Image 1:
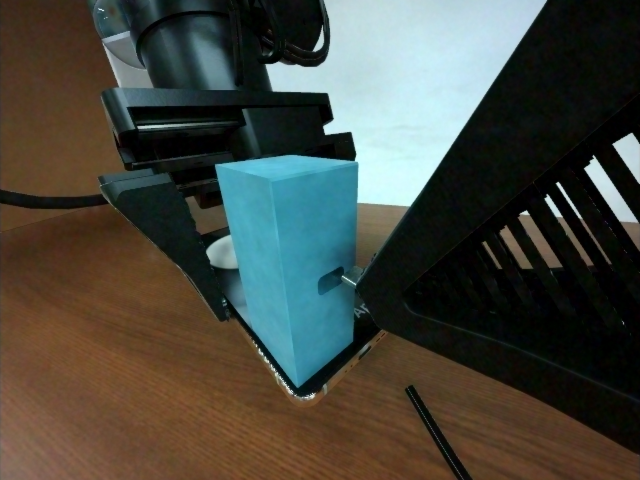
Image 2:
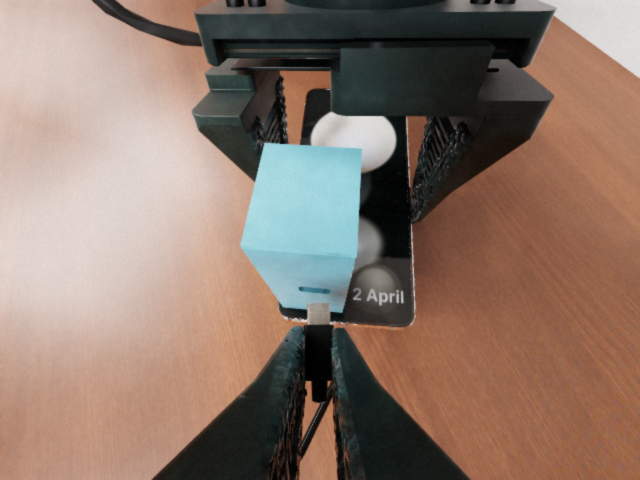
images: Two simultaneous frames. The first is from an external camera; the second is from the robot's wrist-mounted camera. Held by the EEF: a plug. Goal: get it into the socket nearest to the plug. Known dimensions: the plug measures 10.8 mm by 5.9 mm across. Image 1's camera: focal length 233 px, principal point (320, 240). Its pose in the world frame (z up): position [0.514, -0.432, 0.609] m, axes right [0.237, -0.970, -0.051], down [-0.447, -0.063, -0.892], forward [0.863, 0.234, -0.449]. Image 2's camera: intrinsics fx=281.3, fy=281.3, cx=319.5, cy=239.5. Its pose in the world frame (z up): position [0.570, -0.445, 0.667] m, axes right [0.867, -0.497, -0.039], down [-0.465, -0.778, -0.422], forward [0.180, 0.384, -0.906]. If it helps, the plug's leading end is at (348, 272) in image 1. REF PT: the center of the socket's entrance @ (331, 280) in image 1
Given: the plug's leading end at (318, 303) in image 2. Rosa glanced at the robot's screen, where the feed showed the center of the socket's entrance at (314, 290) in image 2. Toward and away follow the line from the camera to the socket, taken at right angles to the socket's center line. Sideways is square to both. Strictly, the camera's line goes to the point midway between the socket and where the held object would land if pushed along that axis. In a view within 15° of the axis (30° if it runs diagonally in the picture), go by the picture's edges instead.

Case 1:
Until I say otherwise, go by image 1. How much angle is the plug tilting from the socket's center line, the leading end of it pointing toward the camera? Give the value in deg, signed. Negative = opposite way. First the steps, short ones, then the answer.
If it were straight, the plug would be seen about 56° from end-on
It's seen about 65° from end-on
Its rear end leans 65 - 56 = 9° away from the camera, so its leading end points toward the camera
So: 9
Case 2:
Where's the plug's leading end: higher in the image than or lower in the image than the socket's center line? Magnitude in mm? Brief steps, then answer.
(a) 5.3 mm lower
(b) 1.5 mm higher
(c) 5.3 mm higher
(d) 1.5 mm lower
Leading end at (348, 272), socket at (331, 280)
Gap along the axis ≈ 5.9 mm
Pushed straight in, it lands at (335, 265)
Its miss has a component of 15.3 px up in the image
Scale that way ≈ 2.89 px/mm
Offset = 15.3 / 2.89 = 5.3 mm
So: c
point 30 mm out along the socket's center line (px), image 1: (410, 330)
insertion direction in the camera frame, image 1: [-0.65, -0.31, 0.69]
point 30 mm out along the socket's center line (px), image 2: (305, 375)
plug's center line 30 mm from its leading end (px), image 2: (319, 396)
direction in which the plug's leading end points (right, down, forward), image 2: [-0.01, -0.95, 0.31]
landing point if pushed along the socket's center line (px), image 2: (320, 287)
